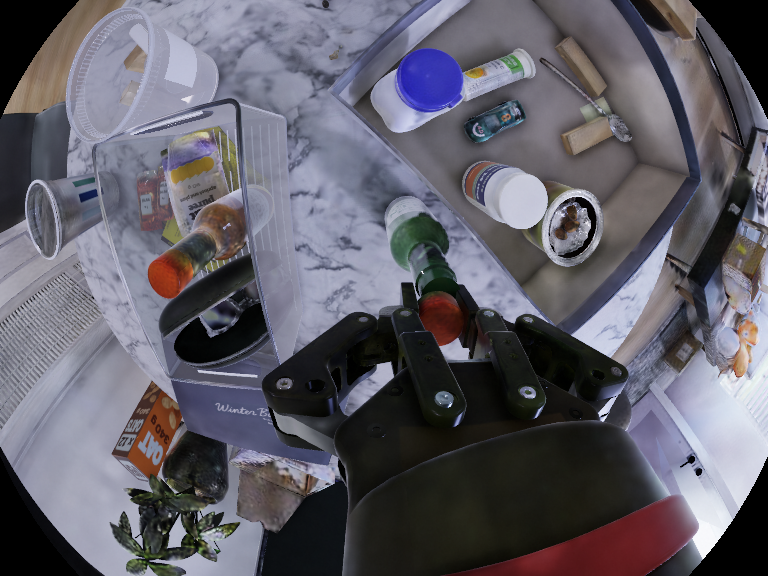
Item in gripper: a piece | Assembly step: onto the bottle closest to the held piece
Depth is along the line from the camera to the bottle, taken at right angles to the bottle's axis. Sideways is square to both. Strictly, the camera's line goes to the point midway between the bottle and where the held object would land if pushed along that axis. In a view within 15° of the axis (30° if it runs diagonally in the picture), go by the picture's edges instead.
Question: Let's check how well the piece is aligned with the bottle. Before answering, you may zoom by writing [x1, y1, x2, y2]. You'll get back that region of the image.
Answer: [380, 250, 490, 360]
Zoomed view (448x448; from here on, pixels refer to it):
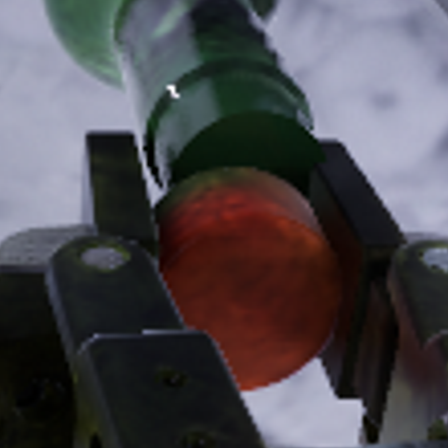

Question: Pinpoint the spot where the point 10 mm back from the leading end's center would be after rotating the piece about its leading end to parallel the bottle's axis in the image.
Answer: [241, 296]

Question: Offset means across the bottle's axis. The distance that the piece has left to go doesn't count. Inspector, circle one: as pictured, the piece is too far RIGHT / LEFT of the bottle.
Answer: Left

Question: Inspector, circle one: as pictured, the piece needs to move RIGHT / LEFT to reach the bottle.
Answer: Right

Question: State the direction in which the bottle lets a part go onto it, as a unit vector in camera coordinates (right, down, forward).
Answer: [-0.04, -0.48, 0.88]

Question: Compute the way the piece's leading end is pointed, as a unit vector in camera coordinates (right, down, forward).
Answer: [-0.01, -0.40, 0.92]

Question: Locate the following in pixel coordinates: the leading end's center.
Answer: [226, 253]

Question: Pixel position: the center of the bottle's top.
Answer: [249, 185]

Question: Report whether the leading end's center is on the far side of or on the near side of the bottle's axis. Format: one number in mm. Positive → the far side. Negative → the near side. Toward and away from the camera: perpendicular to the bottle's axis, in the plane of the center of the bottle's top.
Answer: 5.2

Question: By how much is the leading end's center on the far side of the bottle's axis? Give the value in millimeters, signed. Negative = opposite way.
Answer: 5.2

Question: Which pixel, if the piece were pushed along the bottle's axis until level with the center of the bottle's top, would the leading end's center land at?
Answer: [218, 230]
